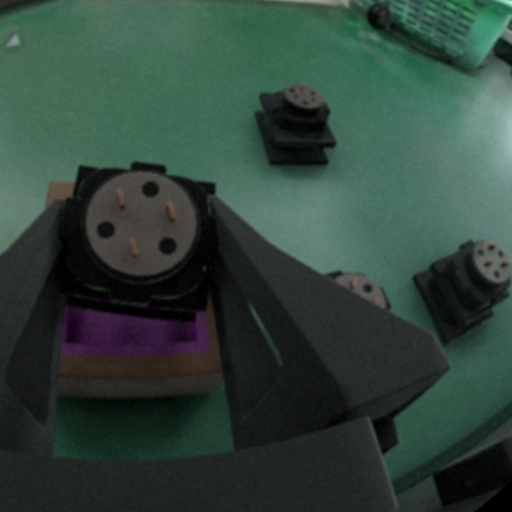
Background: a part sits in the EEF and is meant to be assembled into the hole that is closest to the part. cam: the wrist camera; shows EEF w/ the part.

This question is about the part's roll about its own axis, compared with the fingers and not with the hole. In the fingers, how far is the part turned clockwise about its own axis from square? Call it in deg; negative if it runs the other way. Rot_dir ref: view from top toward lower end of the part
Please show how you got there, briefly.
Across its lower end, its midline runs from (73,239) to (200,256)
Square in the fingers, that would run from (72,249) to (200,246)
So it's rolled about 9° clockwise
=> +9

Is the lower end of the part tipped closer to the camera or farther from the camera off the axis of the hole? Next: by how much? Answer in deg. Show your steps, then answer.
If it were straight, the part would be seen about 32° from end-on
It's seen about 11° from end-on
Its top leans 32 - 11 = 21° closer to the camera, so its lower end points farther from the camera
=> 21° farther

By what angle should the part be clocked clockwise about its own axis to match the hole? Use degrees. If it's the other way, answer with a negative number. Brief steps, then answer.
Across its lower end, its midline runs from (73,239) to (200,256)
Matched to the hole, that would run from (72,249) to (200,247)
So it's rolled about 9° clockwise
=> -9

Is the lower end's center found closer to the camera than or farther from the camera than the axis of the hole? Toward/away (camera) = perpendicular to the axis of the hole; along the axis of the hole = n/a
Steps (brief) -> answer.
Lower end at (136,249), hole at (127,283)
Gap along the axis ≈ 17.7 mm
Pushed straight in, it lands at (134,275)
Its miss has a component of 8.8 px farther from the camera
Scale that way ≈ 2.41 px/mm
Offset = 8.8 / 2.41 = 3.7 mm
=> farther

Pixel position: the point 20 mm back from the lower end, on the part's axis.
(139,236)

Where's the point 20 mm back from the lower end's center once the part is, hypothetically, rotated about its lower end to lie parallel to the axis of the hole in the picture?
(139,212)
